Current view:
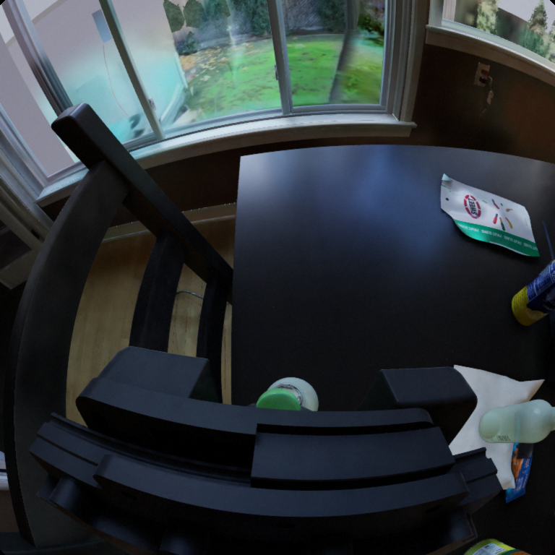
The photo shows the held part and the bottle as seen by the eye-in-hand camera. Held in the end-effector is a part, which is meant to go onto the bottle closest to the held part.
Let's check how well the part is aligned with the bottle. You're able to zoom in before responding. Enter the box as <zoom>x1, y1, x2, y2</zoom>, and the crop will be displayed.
<zoom>220, 360, 320, 460</zoom>
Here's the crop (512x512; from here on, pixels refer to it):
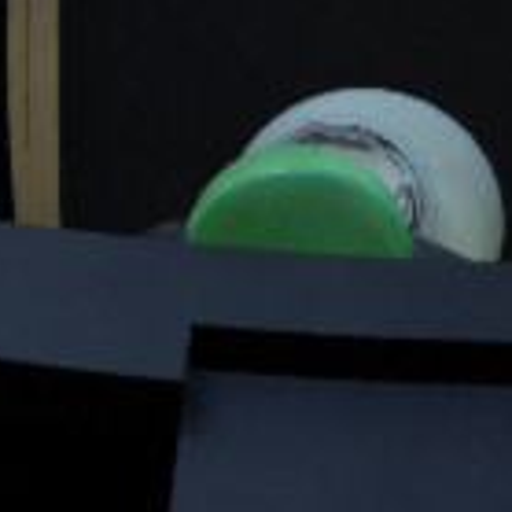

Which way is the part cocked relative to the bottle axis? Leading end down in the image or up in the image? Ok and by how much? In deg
Hard to tell from this view: somewhere between 20° up and 17° down. A closer look or another angle would help.

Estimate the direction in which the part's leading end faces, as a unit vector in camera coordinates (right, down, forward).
[-0.01, 0.29, 0.96]

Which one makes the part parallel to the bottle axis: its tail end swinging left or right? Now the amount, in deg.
Hard to tell from this view: somewhere between 22° left and 16° right. I'd look again from closer, or from another side.

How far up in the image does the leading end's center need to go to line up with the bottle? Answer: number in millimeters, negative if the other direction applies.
6.4

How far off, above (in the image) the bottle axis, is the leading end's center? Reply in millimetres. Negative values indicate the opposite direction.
-6.4

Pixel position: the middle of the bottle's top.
(326, 200)

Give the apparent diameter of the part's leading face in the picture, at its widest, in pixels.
222 px

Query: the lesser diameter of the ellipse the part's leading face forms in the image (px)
208 px

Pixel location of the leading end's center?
(296, 250)

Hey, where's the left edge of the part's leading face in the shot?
(185, 251)
